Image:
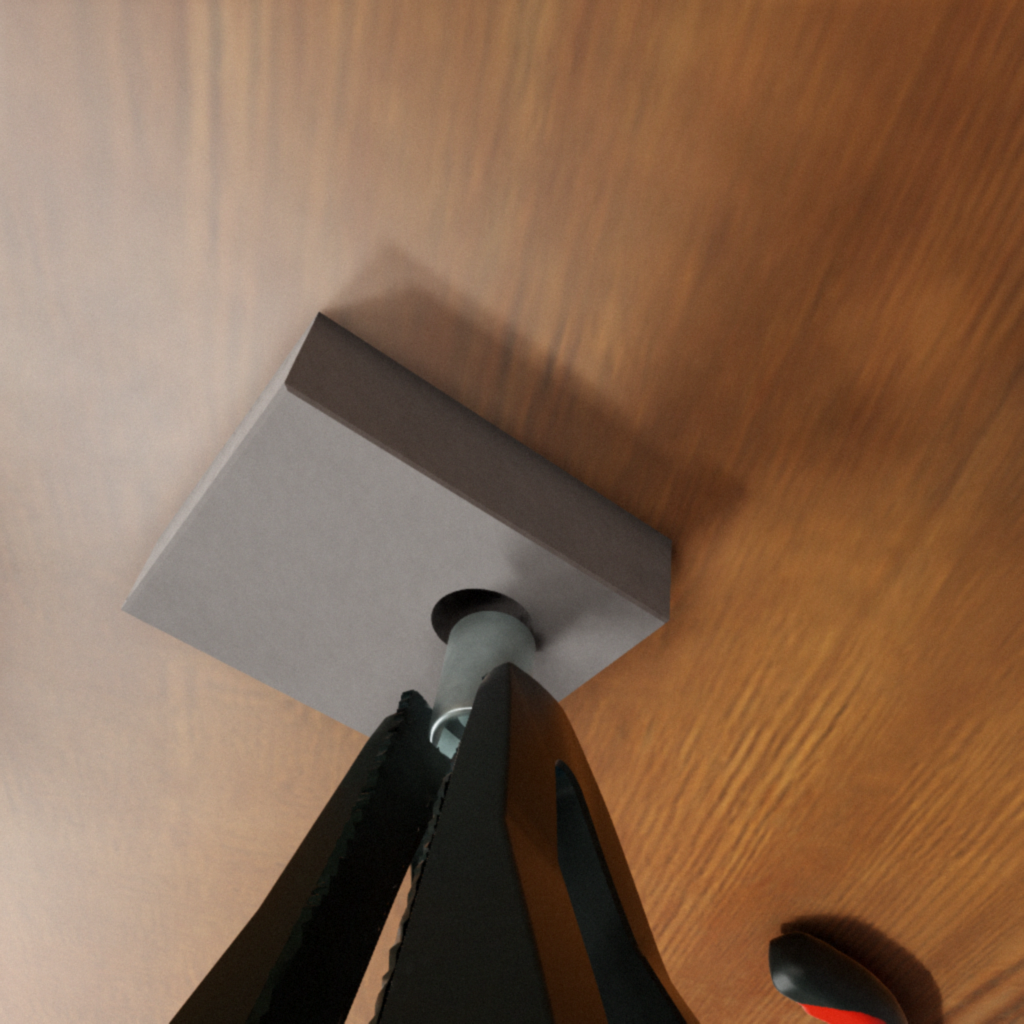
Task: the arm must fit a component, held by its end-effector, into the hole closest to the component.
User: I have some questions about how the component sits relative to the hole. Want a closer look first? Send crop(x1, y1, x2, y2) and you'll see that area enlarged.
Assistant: crop(340, 530, 580, 770)
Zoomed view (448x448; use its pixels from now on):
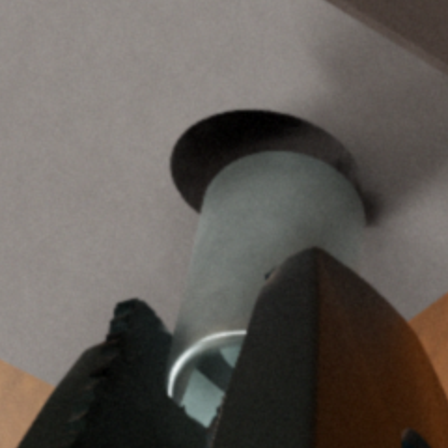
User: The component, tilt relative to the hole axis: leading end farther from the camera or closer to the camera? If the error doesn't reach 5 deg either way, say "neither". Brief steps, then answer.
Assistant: Leading end at (284, 212)
10 mm back along its center line: (269, 299)
If it were straight, that would be at (264, 317)
The difference has a component of 16.8 px closer to the camera
At about 8.56 px/mm, that's 16.8 / 8.56 = 2.0 mm
Its rear end leans asin(2.0 / 10) = 12° that way, so its leading end points farther from the camera
Answer: Farther
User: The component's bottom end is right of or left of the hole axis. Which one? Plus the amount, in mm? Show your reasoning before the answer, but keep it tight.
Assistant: Leading end at (284, 212), hole at (265, 177)
Gap along the axis ≈ 1.8 mm
Pushed straight in, it lands at (287, 195)
Its miss has a component of 24.9 px right
Scale that way ≈ 13.08 px/mm
Offset = 24.9 / 13.08 = 1.9 mm
Answer: Right, 1.9 mm
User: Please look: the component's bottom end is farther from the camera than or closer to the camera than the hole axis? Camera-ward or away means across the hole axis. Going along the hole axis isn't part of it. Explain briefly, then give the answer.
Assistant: Leading end at (284, 212), hole at (265, 177)
Gap along the axis ≈ 1.8 mm
Pushed straight in, it lands at (287, 195)
Its miss has a component of 13.5 px farther from the camera
Scale that way ≈ 8.61 px/mm
Offset = 13.5 / 8.61 = 1.6 mm
Answer: Farther
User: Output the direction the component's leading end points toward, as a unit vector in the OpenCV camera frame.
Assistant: [0.09, -0.51, 0.85]
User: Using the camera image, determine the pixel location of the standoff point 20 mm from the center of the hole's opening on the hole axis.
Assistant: (222, 393)
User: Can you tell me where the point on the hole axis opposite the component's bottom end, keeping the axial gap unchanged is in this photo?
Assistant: (262, 194)
